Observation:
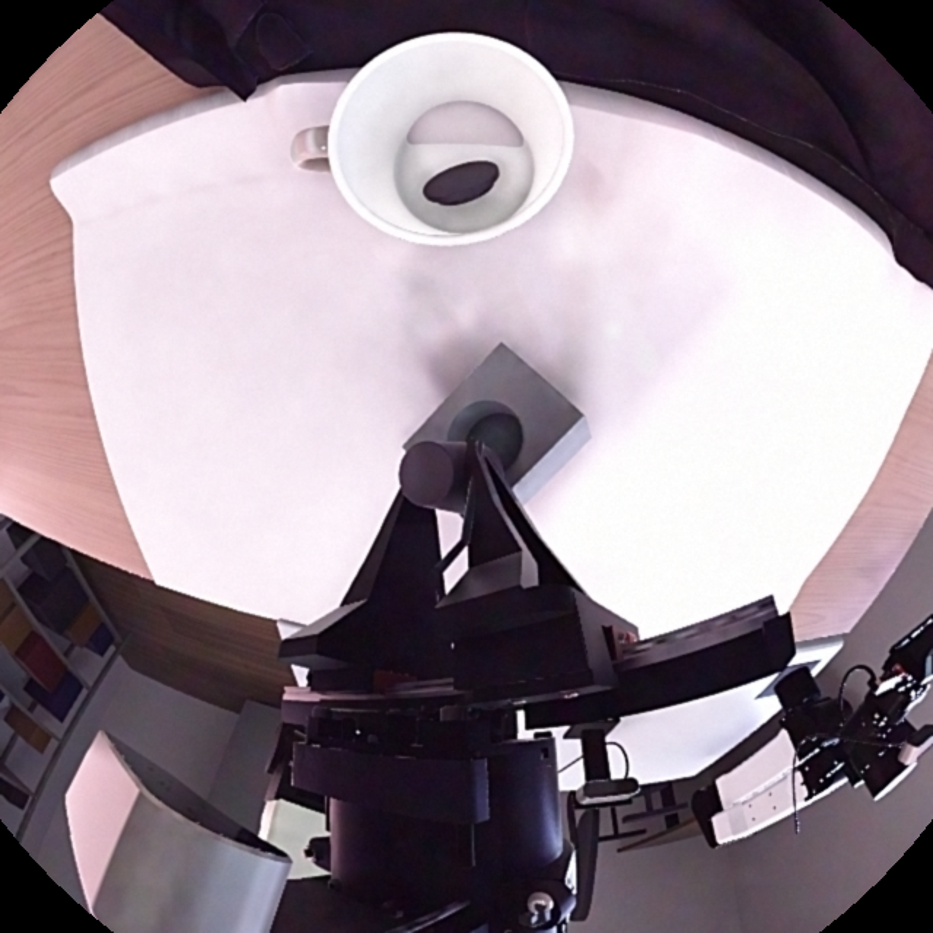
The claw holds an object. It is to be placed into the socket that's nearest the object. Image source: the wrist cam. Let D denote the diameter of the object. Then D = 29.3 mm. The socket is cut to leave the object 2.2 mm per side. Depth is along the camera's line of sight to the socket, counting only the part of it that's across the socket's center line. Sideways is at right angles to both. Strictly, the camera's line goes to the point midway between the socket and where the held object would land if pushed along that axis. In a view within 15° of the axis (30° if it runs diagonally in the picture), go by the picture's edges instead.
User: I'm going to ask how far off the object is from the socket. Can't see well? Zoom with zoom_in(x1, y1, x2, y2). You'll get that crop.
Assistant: zoom_in(390, 360, 650, 620)
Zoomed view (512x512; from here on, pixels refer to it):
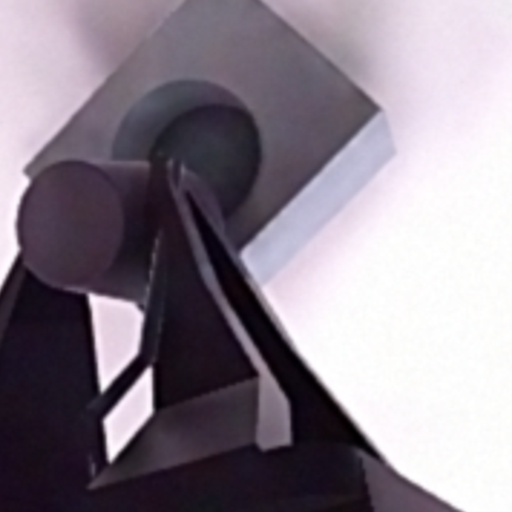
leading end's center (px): (156, 234)
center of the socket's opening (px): (183, 155)
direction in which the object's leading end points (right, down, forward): [0.44, 0.08, 0.90]
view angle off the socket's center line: 22°
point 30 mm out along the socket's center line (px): (129, 121)
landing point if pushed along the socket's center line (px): (166, 237)
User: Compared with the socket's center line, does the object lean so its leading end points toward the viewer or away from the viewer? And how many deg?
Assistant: toward, 3°
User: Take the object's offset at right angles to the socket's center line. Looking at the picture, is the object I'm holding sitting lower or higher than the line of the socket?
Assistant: lower
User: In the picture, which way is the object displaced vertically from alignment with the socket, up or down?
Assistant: Down
